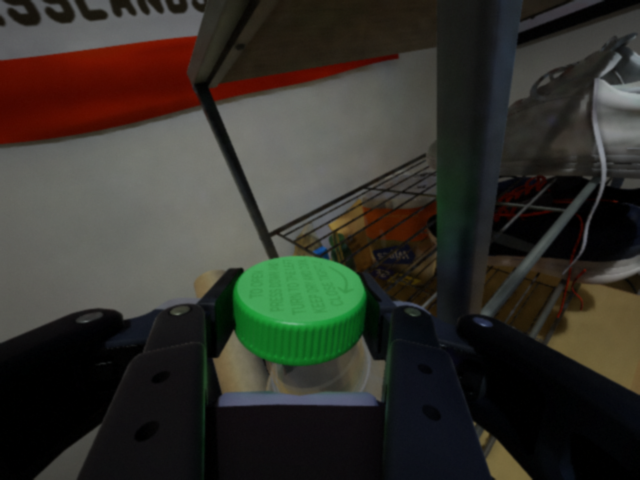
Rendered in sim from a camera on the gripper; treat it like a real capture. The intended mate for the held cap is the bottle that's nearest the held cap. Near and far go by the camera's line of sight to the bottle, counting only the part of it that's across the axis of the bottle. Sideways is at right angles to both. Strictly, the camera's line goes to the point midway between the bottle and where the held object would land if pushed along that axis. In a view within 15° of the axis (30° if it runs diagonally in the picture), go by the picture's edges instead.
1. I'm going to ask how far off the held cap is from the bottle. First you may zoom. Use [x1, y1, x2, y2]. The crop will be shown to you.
[230, 220, 430, 420]
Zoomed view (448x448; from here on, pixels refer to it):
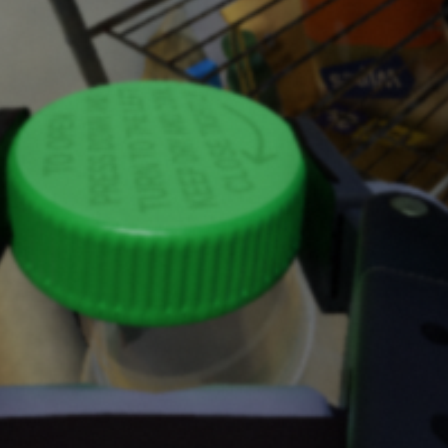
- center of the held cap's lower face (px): (158, 206)

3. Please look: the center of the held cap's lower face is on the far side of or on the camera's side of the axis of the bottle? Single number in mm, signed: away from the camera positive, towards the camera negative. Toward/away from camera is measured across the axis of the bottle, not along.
-1

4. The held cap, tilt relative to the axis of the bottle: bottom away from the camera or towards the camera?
towards

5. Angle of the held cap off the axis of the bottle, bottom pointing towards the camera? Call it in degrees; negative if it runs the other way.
3
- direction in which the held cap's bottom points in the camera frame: [-0.07, 0.94, 0.33]
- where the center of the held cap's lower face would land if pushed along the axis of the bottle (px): (183, 268)
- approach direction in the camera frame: [0.24, 0.85, 0.47]
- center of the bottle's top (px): (182, 266)
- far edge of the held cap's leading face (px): (128, 136)
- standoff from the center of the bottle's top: 20 mm
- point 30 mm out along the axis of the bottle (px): (144, 171)

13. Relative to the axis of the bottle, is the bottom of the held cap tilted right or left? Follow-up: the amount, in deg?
left, 20°

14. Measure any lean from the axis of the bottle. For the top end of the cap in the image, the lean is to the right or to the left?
right
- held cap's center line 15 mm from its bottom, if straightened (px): (137, 153)
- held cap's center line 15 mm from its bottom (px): (161, 143)
